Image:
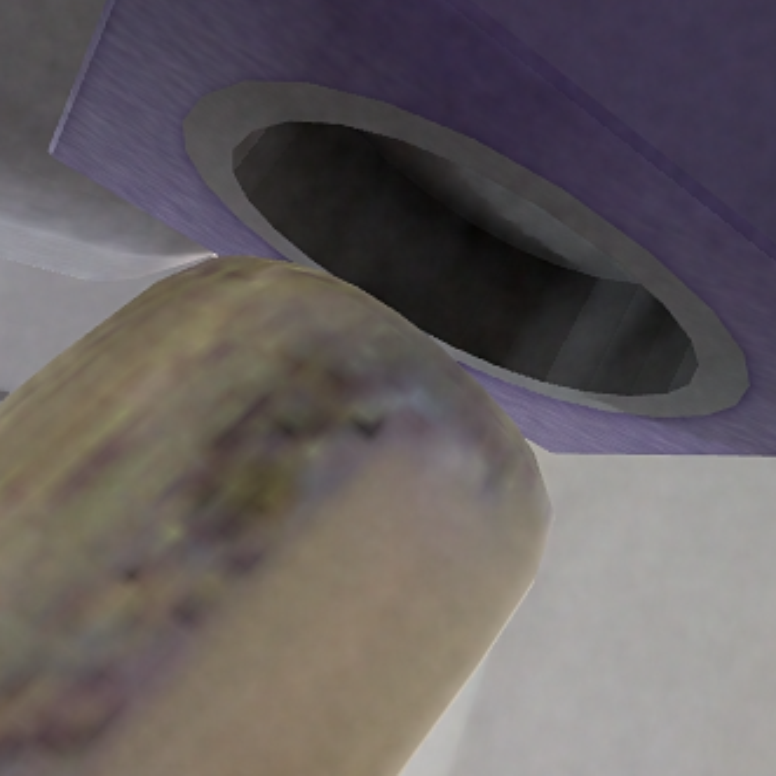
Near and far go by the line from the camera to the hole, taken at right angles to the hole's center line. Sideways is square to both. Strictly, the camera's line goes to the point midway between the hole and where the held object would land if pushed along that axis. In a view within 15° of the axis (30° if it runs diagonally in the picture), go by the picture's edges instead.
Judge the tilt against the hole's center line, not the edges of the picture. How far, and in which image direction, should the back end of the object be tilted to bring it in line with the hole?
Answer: 12° to the right
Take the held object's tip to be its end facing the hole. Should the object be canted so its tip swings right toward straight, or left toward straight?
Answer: Left
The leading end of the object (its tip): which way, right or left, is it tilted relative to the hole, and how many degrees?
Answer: Right, 12°
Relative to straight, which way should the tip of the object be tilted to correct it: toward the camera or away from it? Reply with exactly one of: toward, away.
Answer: toward
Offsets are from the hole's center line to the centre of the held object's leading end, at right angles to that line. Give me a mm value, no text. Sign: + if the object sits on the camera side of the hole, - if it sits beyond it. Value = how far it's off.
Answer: -3
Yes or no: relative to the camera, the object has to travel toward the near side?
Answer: Yes
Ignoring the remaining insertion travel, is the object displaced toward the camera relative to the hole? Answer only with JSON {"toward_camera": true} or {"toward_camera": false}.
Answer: {"toward_camera": false}
